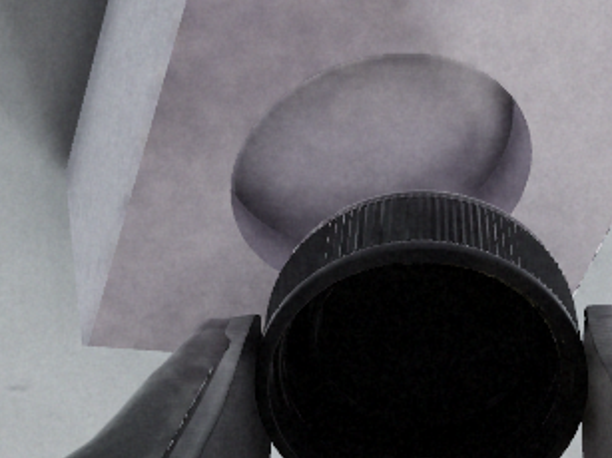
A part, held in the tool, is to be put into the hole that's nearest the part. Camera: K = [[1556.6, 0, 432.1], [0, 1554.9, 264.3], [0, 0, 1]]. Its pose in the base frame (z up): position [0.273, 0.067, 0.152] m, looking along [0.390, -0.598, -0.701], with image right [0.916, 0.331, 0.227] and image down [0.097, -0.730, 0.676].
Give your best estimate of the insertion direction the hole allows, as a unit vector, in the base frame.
[0.00, 0.00, -1.00]
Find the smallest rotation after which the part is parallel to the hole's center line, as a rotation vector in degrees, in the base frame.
[8, 16, 0]
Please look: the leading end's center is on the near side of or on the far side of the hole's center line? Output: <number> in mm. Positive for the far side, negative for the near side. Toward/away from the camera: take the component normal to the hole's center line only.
1.5
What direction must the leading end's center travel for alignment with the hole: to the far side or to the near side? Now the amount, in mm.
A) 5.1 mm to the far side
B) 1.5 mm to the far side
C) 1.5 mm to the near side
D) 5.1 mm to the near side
C
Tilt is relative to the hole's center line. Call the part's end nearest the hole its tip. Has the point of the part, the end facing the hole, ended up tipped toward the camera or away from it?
Away from it
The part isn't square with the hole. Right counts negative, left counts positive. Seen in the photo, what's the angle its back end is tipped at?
10°
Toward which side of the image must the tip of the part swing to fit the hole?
Left
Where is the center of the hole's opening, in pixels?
(383, 179)
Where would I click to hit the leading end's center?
(421, 315)
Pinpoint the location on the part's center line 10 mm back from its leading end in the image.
(421, 375)
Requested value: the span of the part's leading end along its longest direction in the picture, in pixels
299
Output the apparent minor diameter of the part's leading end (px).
249
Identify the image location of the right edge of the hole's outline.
(530, 133)
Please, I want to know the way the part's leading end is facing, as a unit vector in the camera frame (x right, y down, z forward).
[-0.01, -0.52, 0.85]
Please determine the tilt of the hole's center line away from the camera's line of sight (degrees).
42
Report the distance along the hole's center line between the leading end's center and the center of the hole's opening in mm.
18.7 mm
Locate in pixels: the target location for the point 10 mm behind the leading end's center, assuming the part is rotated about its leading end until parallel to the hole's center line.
(445, 390)
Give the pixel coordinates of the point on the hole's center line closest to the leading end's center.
(423, 303)
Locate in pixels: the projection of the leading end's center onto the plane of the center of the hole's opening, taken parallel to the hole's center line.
(382, 191)
